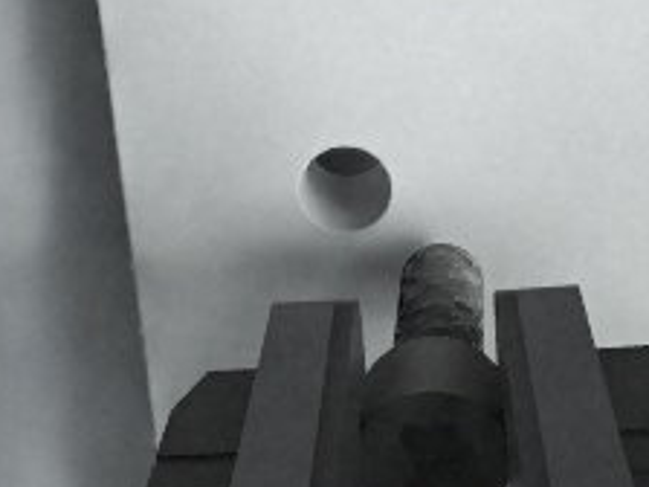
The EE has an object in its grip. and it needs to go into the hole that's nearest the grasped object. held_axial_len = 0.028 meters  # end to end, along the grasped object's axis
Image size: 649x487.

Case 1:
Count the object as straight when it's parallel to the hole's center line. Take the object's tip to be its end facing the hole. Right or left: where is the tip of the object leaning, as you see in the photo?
right

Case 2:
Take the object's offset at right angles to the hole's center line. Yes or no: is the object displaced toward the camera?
No

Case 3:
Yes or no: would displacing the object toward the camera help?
Yes

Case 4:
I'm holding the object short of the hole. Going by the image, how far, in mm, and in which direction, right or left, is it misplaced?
9 mm, right

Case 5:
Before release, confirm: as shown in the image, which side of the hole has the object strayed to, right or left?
Right

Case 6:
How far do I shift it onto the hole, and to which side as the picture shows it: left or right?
9 mm to the left
